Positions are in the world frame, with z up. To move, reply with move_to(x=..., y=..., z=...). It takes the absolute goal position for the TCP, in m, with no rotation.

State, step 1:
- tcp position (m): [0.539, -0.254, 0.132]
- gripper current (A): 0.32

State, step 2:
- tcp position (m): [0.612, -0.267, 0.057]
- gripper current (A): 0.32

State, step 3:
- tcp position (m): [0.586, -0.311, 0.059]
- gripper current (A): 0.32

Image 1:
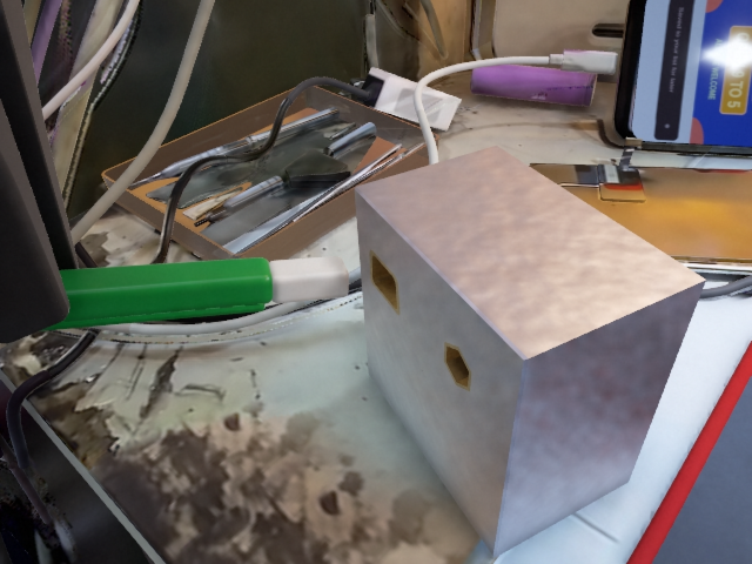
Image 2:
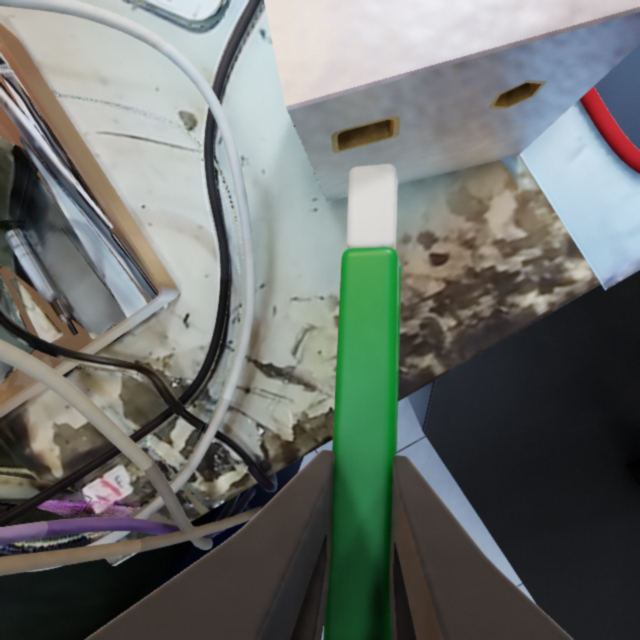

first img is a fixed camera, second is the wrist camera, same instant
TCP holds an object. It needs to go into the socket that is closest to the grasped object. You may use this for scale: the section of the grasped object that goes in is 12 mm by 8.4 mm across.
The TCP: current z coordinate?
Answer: 0.059 m

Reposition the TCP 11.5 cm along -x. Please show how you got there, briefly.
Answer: Now at [0.586, -0.311, 0.059]
Move by [-0.115, 0.000, 0.000]
x: 0.586 - 0.115 = 0.471
y: -0.311 + 0.000 = -0.311
z: 0.059 + 0.000 = 0.059
So: move_to(x=0.471, y=-0.311, z=0.059)
